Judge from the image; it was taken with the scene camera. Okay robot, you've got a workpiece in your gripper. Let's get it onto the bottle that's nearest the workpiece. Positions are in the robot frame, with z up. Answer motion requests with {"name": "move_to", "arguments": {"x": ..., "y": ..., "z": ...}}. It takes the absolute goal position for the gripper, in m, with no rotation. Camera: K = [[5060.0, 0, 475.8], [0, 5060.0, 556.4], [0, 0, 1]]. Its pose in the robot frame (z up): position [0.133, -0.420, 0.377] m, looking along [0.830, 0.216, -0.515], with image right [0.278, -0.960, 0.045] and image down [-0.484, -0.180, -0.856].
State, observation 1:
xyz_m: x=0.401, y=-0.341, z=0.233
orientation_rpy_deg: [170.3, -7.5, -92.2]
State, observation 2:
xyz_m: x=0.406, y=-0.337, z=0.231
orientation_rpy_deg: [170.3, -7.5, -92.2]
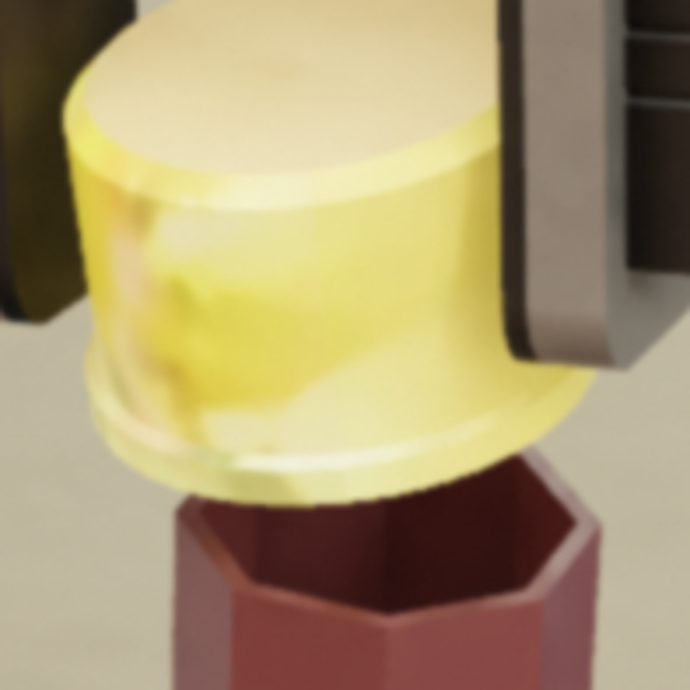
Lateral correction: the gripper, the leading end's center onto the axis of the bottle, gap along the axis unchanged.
{"name": "move_to", "arguments": {"x": 0.406, "y": -0.340, "z": 0.231}}
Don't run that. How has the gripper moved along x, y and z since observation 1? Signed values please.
x=0.005, y=0.004, z=-0.002
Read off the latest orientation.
[170.3, -7.5, -92.2]
